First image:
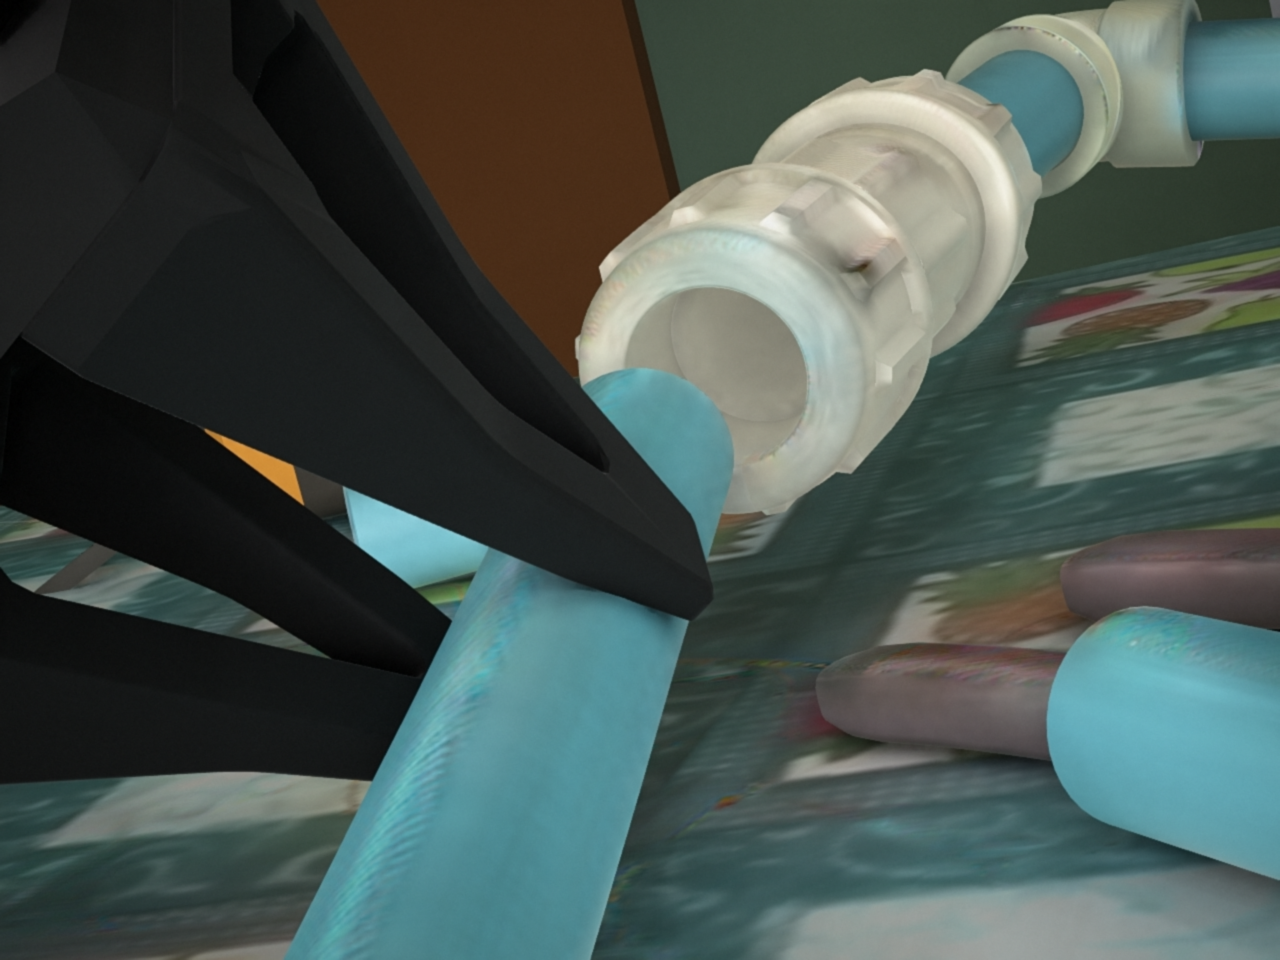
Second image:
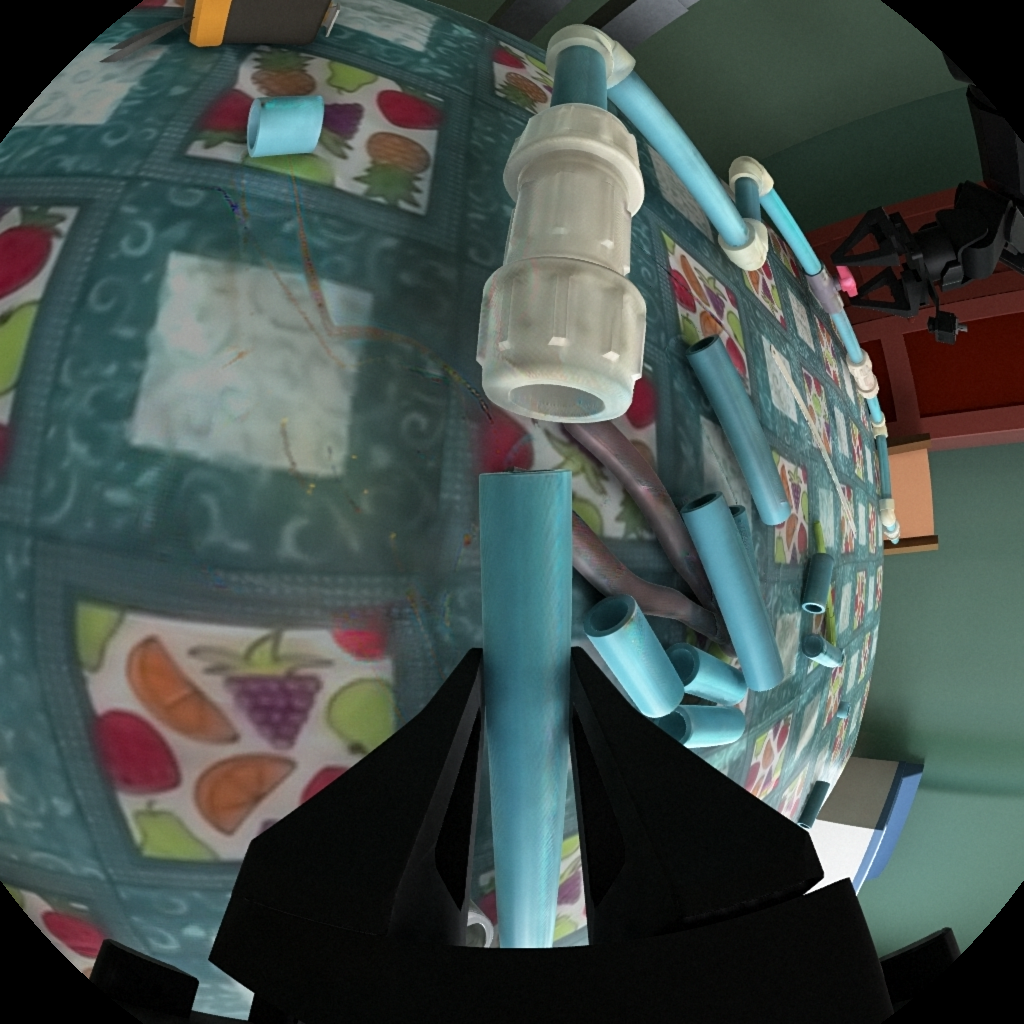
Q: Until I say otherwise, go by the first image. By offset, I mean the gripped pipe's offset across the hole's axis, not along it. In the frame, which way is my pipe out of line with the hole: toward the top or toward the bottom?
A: bottom
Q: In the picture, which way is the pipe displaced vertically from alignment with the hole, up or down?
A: Down
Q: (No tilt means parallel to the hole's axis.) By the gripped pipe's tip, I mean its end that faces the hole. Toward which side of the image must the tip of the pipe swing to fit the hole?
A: Right
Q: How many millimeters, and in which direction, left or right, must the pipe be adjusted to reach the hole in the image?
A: 3.2 mm, right
